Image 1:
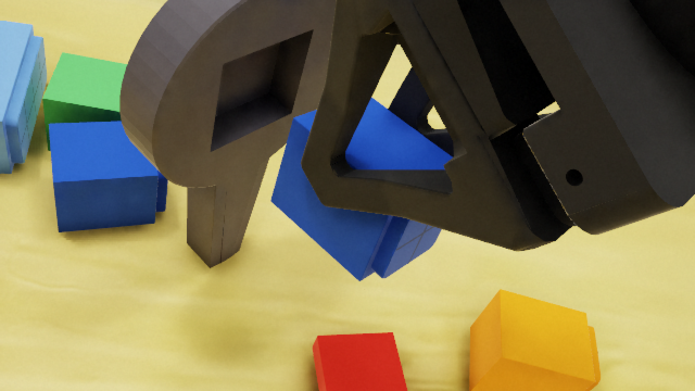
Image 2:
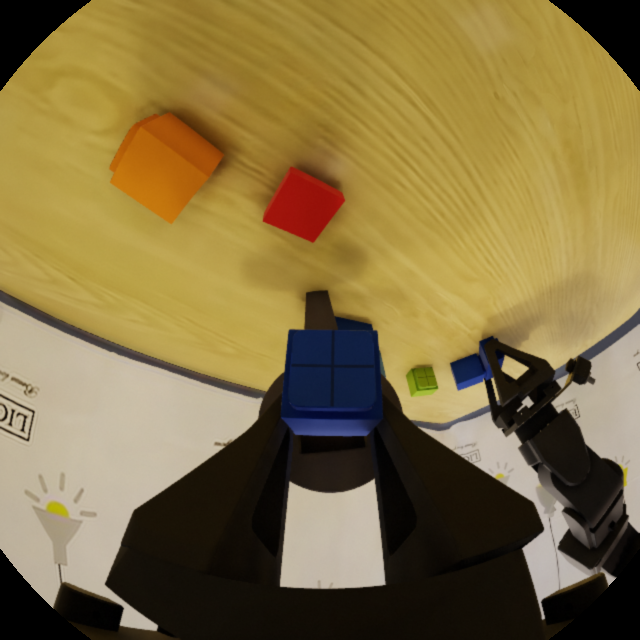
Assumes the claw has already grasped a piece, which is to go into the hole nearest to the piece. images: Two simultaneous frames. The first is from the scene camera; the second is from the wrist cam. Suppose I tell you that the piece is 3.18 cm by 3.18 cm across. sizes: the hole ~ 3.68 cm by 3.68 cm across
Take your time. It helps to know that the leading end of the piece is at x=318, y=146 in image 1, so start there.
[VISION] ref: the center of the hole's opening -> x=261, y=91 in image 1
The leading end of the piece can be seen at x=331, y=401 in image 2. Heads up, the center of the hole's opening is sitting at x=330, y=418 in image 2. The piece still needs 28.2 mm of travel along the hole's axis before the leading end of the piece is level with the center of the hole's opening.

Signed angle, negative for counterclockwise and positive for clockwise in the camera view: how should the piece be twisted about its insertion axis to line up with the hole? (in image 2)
-7°
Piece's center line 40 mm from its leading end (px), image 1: x=414, y=225
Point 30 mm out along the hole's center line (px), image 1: x=324, y=149
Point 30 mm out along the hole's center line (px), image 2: x=328, y=400

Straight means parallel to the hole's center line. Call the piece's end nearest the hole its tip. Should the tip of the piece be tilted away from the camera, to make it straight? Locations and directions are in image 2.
No

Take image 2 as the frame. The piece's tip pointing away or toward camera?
away
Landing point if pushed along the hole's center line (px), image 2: x=332, y=418
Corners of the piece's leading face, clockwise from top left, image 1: x=293, y=117, x=366, y=92, x=338, y=170, x=269, y=201

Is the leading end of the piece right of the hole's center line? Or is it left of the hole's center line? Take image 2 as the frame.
Right

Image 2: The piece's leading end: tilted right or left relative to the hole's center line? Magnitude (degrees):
Left, 1°
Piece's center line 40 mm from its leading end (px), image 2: x=332, y=369
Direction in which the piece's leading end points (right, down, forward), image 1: [-0.70, -0.59, 0.40]
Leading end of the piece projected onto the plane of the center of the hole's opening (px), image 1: x=258, y=92
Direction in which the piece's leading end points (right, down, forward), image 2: [0.03, 0.53, 0.85]
